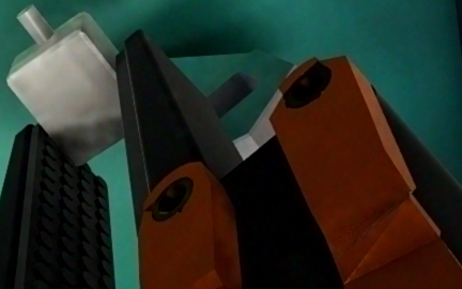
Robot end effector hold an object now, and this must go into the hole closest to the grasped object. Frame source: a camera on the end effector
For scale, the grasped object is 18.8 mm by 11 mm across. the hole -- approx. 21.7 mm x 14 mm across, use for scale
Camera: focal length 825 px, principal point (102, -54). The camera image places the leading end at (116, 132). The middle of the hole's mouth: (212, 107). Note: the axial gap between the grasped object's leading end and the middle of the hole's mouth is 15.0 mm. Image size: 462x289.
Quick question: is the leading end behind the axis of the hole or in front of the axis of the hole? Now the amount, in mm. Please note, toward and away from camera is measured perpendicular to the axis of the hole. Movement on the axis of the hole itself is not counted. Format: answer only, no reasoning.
16 mm in front

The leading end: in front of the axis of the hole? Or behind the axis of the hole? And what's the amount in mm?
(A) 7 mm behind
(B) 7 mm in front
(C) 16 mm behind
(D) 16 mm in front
D

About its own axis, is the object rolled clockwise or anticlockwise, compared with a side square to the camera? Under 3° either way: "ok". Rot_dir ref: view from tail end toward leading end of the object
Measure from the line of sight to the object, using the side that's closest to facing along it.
clockwise

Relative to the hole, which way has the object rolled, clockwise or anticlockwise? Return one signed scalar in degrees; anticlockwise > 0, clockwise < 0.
-19

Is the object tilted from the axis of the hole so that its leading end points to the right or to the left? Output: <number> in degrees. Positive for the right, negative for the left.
0

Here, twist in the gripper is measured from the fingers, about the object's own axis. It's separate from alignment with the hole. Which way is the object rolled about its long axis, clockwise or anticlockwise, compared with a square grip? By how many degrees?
5° clockwise
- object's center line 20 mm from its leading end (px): (54, 55)
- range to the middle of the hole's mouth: 18.7 cm
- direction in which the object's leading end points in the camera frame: [0.60, 0.78, 0.17]
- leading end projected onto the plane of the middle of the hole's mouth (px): (160, 189)
